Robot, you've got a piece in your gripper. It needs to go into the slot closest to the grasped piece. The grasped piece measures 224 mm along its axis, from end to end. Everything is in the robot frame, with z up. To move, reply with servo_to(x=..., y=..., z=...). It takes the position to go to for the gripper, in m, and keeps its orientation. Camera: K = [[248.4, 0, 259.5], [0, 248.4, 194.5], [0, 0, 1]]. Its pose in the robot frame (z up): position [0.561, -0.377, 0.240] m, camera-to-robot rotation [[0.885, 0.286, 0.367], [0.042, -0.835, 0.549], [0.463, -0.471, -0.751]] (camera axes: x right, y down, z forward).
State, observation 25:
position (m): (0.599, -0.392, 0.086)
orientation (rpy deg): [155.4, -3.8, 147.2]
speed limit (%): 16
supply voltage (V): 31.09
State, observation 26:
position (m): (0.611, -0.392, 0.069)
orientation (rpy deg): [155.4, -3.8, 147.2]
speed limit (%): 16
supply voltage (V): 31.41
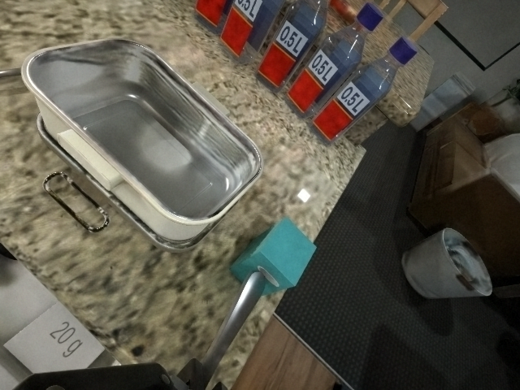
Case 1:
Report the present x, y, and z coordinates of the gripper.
(0.611, -0.392, 0.069)
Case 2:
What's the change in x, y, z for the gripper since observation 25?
(0.012, 0.000, -0.017)
